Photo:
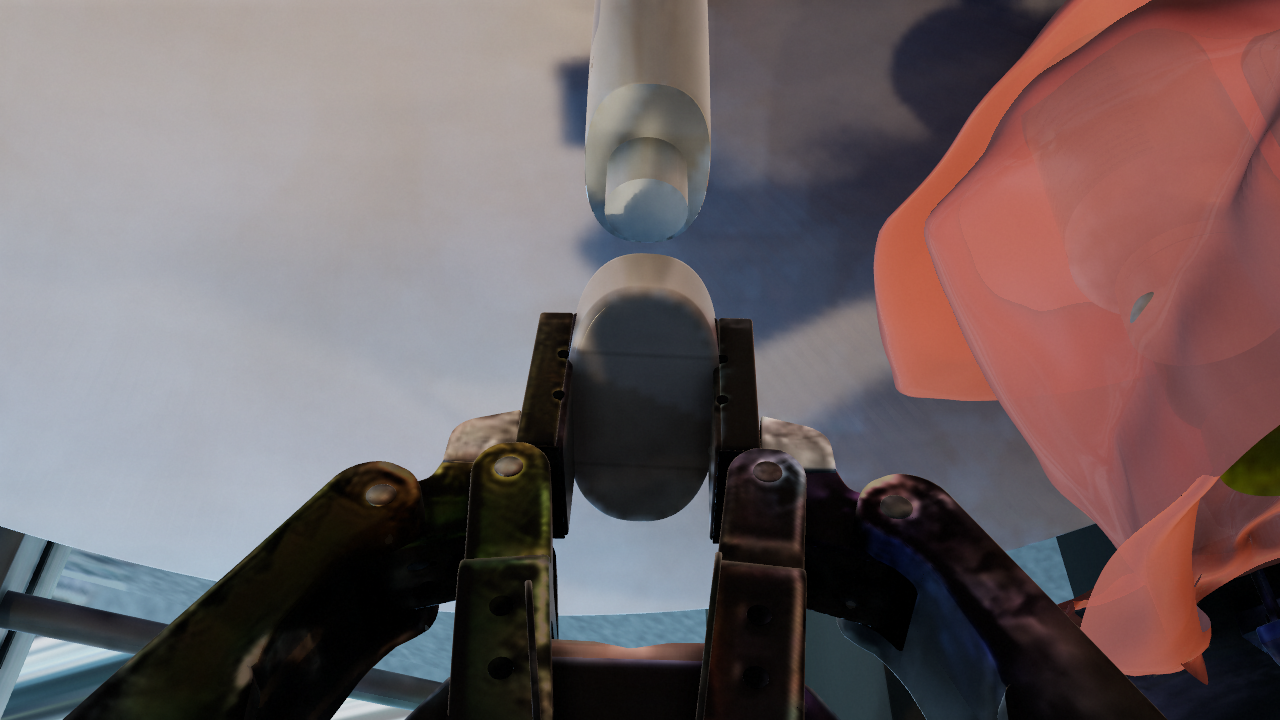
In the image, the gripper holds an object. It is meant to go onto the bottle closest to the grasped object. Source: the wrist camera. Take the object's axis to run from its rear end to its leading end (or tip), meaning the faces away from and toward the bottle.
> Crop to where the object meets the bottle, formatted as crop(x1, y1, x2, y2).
crop(370, 100, 860, 590)
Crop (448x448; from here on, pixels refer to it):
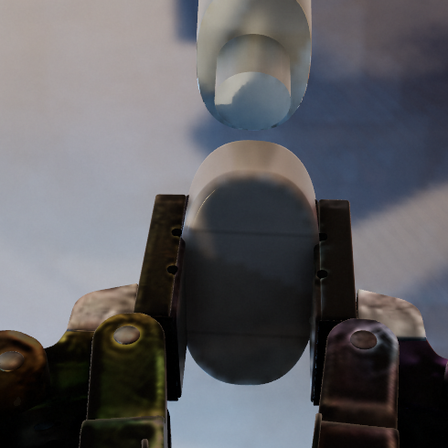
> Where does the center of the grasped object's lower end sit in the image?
(249, 243)
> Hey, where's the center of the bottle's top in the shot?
(252, 101)
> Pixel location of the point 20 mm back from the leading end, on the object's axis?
(248, 283)
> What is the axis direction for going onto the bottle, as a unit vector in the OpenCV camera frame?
[0.03, -0.76, 0.65]
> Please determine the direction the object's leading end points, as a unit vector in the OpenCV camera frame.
[0.02, -0.38, 0.93]
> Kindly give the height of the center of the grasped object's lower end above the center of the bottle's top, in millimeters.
40.9 mm
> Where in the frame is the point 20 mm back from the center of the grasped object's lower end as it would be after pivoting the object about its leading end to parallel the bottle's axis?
(247, 321)
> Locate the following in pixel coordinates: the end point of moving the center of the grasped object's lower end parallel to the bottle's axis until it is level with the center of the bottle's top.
(254, 112)
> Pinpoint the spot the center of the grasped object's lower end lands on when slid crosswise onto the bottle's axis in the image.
(248, 232)
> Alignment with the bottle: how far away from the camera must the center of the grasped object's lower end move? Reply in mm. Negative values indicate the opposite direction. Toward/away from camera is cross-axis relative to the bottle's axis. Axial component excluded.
-3.5
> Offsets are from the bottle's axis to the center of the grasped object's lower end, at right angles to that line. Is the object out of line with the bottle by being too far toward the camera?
No
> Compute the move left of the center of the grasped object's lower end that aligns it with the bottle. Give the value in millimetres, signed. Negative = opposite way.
0.4
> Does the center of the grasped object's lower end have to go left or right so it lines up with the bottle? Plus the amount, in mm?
left, 0.4 mm
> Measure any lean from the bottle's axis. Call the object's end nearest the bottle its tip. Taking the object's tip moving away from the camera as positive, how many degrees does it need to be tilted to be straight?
-27°
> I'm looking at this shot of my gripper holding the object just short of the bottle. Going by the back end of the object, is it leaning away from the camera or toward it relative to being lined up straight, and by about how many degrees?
Toward the camera, 27°
